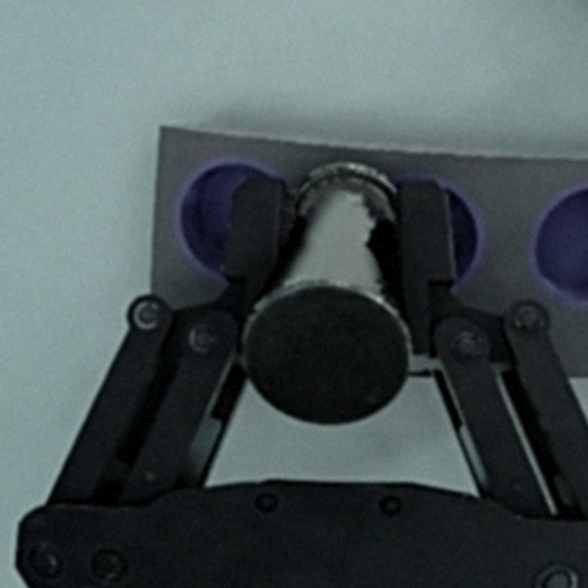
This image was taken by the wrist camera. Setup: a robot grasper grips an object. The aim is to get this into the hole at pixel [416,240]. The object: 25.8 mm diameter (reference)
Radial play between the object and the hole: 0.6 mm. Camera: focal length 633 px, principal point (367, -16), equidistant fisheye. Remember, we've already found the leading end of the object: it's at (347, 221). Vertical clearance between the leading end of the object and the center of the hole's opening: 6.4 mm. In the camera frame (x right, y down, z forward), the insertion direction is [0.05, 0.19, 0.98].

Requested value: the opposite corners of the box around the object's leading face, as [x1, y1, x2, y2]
[286, 162, 408, 277]

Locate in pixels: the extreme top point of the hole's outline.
(416, 181)

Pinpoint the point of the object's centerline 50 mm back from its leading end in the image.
(332, 311)

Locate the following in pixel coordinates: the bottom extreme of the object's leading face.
(347, 277)

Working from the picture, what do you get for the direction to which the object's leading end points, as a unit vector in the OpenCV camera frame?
[0.01, 0.12, 0.99]

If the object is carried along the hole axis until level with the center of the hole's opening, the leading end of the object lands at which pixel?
(349, 216)

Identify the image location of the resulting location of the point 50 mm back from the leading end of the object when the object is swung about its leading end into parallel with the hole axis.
(316, 286)

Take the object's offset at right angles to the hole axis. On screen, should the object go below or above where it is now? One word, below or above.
below

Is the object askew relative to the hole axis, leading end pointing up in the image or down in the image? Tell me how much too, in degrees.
Up, 4.2 degrees

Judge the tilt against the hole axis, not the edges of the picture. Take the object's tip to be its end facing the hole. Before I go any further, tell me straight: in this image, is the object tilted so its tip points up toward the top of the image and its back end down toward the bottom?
Yes

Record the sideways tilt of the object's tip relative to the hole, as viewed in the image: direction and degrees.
Left, 2.5°

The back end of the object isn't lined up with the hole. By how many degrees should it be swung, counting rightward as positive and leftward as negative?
-2.5°

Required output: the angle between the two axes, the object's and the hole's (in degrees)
4.9 degrees
